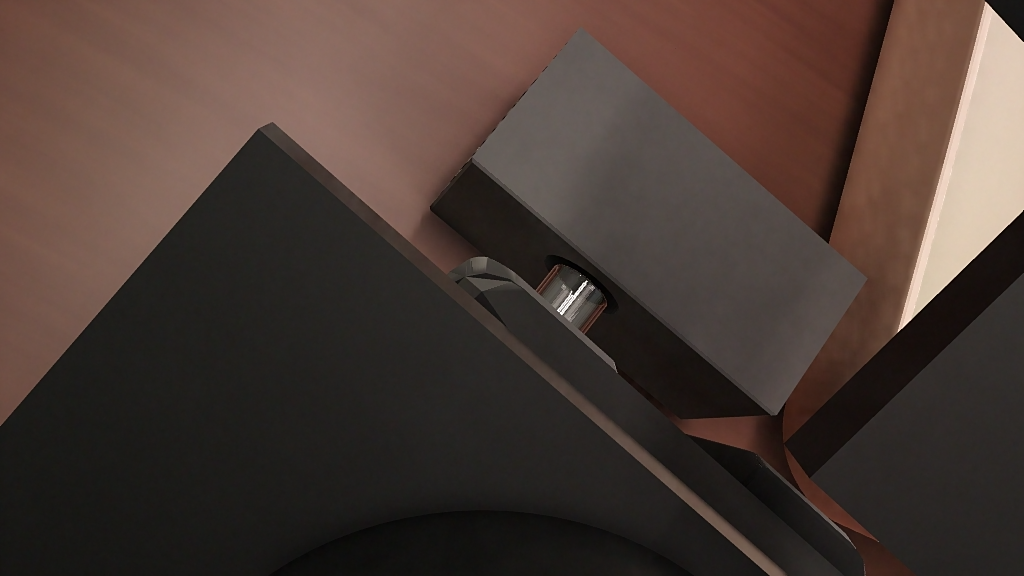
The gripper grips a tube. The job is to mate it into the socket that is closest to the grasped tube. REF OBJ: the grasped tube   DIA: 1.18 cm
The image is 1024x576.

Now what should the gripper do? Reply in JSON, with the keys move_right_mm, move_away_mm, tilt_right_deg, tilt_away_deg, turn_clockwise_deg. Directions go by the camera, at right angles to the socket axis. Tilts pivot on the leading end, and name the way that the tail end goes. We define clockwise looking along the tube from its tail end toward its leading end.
{"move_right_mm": -0.1, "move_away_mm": 0.2, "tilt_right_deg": 1, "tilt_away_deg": 0, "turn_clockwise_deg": 0}
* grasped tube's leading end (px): (580,285)
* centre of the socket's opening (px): (580,284)
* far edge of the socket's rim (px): (572,295)
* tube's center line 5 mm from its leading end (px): (564,306)
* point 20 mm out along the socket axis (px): (515,370)
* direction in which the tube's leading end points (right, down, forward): [0.61, -0.75, 0.26]
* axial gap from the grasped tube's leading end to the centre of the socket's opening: 0.2 mm
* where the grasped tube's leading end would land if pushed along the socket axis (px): (581,284)
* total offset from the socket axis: 0.2 mm
